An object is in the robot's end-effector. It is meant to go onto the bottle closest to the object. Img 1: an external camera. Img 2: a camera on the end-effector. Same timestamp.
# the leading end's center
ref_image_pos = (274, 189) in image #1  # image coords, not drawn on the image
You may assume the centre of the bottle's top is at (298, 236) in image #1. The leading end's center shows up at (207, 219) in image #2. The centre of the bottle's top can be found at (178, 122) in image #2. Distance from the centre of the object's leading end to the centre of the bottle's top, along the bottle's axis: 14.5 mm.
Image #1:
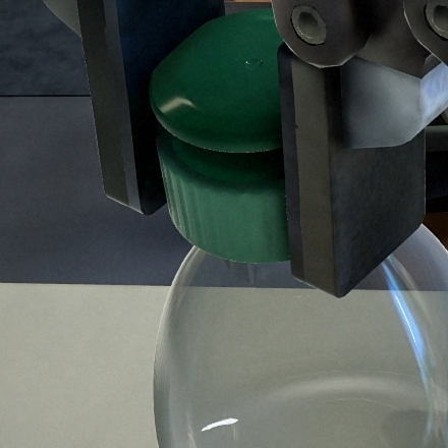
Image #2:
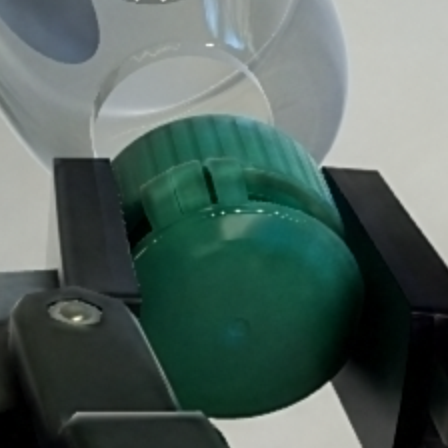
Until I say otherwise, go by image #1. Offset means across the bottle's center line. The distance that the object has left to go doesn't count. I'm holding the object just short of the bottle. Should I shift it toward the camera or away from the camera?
I should shift it away from the camera.
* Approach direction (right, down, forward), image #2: [0.02, -0.41, 0.91]
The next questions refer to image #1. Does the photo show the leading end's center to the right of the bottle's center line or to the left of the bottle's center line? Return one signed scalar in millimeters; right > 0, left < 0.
-2
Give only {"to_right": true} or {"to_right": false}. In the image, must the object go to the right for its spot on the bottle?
{"to_right": true}
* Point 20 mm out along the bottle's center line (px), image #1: (283, 130)
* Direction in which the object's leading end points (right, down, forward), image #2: [0.02, -0.42, 0.91]
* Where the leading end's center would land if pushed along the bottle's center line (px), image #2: (190, 163)
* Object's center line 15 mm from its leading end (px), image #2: (228, 290)
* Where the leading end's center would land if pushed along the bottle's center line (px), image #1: (286, 265)
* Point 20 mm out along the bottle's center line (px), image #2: (202, 200)
